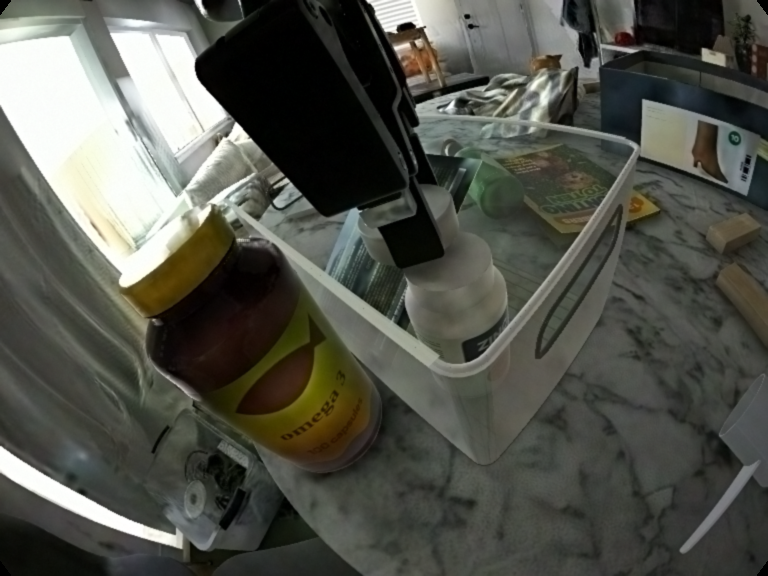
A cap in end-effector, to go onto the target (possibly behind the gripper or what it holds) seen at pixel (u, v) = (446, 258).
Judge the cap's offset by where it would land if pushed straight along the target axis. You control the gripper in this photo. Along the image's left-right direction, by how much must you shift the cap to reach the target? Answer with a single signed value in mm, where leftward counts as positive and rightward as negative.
-12.2 mm
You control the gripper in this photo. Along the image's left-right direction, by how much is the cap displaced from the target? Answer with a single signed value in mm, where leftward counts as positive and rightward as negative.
+12.2 mm
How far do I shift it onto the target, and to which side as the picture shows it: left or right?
12.2 mm to the right
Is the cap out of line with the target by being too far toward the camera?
No
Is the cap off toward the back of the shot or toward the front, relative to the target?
Toward the back
